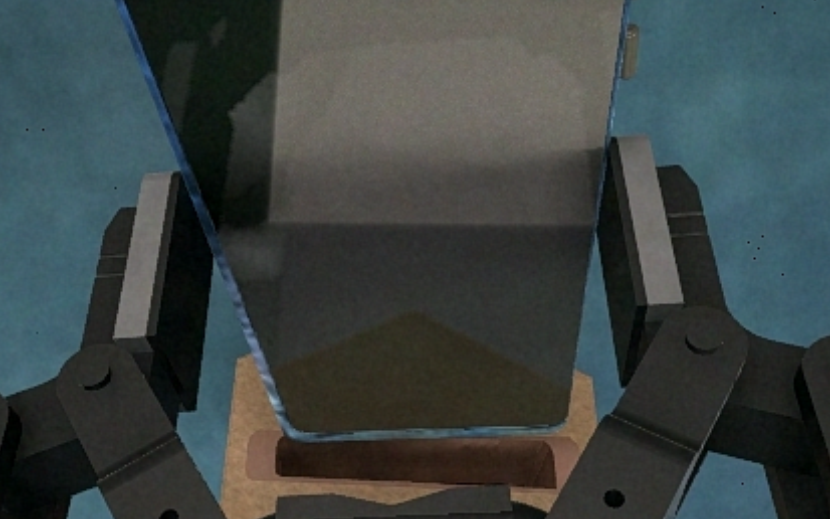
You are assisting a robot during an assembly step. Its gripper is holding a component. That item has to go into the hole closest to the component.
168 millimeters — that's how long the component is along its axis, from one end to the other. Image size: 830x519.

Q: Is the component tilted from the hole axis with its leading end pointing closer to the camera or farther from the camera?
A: Farther
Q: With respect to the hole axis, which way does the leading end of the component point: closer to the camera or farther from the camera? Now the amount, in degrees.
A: 2° farther
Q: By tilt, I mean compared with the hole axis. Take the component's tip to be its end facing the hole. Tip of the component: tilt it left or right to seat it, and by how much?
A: Left by 9°
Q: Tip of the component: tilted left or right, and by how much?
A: Right by 9°
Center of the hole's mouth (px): [416, 458]
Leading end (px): [423, 425]
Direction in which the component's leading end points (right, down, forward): [0.10, 0.52, 0.85]
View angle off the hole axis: 28°
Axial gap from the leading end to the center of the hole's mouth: 18.9 mm
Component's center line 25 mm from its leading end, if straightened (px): [434, 372]
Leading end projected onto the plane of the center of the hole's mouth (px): [416, 460]
